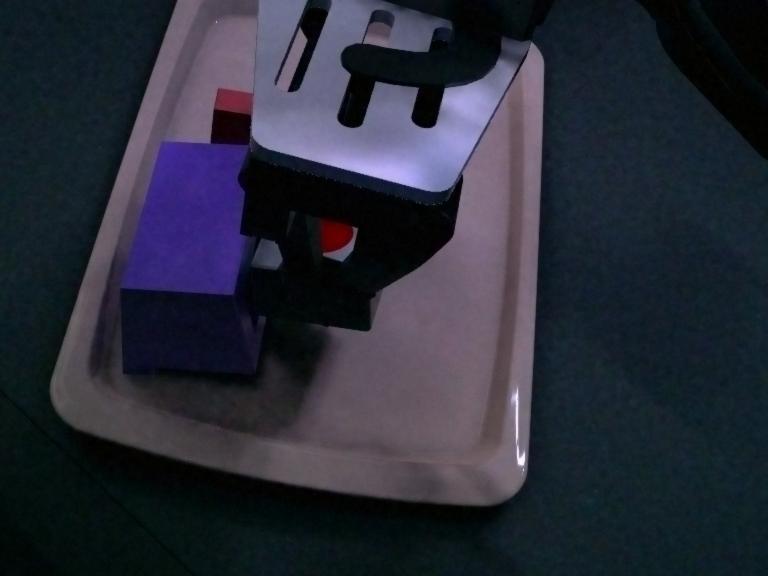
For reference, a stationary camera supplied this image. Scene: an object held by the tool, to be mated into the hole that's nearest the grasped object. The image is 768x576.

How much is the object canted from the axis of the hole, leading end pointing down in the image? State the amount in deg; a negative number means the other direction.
-3

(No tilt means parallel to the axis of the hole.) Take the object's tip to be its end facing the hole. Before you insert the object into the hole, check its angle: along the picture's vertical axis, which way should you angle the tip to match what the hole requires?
Down

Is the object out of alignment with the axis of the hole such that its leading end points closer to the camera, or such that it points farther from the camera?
Farther

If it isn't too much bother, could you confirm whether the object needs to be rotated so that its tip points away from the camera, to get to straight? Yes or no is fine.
No

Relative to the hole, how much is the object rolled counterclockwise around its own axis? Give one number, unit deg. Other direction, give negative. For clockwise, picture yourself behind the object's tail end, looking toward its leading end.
-14

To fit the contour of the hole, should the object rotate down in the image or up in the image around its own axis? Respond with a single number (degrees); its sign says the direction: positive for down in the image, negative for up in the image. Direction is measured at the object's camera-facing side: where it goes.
+14

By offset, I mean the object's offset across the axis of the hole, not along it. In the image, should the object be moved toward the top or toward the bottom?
Bottom

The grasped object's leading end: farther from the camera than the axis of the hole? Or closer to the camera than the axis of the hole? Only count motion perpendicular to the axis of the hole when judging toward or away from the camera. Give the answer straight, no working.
Farther

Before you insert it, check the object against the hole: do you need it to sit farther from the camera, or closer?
Closer
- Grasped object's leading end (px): (267, 252)
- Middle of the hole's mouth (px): (260, 264)
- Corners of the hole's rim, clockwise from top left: (265, 193), (274, 235), (255, 335), (244, 295)
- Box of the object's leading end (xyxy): [248, 190, 284, 316]
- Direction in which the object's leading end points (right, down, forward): [-0.98, -0.12, 0.14]
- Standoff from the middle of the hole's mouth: 1.3 mm
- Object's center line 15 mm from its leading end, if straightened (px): (314, 254)
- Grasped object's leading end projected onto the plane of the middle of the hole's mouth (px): (263, 251)
